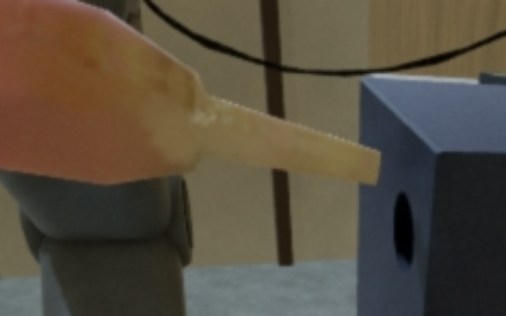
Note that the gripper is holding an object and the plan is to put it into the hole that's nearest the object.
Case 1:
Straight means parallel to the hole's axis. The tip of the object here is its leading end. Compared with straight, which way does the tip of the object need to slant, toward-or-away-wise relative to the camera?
Away from the camera

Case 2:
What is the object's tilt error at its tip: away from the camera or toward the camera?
The tip is off by 10.7° toward the camera.

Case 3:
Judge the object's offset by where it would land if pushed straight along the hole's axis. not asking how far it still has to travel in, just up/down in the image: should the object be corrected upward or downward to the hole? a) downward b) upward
a

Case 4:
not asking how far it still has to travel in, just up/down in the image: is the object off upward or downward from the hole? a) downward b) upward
b

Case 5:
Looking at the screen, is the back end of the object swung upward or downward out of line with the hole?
upward

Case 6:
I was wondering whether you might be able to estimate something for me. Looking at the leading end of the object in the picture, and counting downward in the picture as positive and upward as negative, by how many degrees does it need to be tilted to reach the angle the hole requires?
-11.6°

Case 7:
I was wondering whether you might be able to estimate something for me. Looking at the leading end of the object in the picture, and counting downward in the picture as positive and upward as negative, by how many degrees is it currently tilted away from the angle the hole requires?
+11.6°

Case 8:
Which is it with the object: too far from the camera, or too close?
Too close to the camera, 1.9 mm.

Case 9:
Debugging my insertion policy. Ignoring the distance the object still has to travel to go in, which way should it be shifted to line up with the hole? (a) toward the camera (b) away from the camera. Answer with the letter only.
b

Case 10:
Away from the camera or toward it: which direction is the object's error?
Toward the camera.
